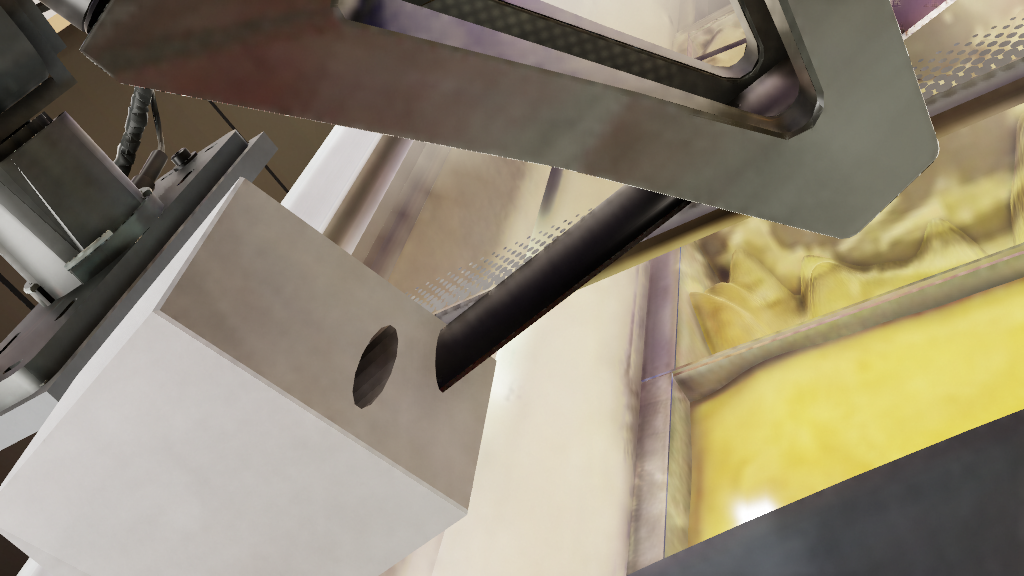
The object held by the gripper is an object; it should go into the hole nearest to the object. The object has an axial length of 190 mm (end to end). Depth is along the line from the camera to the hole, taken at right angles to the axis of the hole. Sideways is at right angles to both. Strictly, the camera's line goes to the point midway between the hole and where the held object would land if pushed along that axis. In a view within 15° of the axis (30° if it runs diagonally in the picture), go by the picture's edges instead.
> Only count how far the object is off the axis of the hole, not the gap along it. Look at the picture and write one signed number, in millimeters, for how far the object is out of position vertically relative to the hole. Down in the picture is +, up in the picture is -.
+5.4 mm
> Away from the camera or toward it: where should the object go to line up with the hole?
Away from it
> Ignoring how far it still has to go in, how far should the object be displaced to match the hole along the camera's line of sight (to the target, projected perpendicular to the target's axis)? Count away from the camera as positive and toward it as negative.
+8.3 mm
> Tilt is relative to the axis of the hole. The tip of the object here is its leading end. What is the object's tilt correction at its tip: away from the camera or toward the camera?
The tip needs 16° away from the camera.
